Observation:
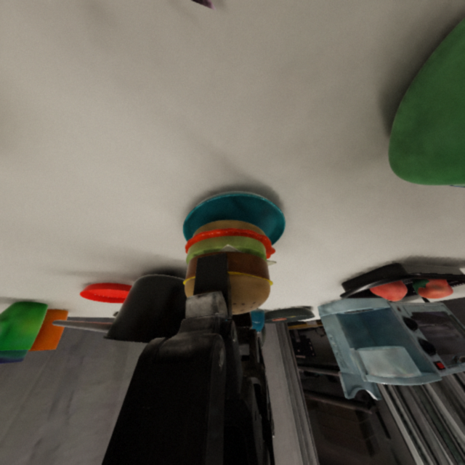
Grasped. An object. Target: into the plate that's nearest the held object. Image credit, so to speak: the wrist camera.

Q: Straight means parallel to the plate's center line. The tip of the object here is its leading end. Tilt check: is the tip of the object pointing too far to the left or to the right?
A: right
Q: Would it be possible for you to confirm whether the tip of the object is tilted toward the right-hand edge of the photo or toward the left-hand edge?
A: It is tilted toward the right-hand edge.
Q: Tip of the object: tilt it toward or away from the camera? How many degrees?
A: Away, 5°
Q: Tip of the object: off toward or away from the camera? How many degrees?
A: Toward, 5°
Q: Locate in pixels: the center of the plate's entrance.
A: (234, 235)
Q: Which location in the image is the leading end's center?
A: (230, 240)
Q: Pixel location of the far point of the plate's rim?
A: (236, 257)
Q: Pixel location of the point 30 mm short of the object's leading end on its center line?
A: (229, 270)
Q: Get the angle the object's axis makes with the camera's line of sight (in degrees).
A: 60 degrees
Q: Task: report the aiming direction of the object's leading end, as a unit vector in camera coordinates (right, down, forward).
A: [0.02, -0.84, 0.54]
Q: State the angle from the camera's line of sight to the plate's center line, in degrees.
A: 53 degrees
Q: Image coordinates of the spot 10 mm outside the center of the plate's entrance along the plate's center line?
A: (235, 243)
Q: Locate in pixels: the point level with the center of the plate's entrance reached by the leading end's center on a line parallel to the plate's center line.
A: (230, 236)
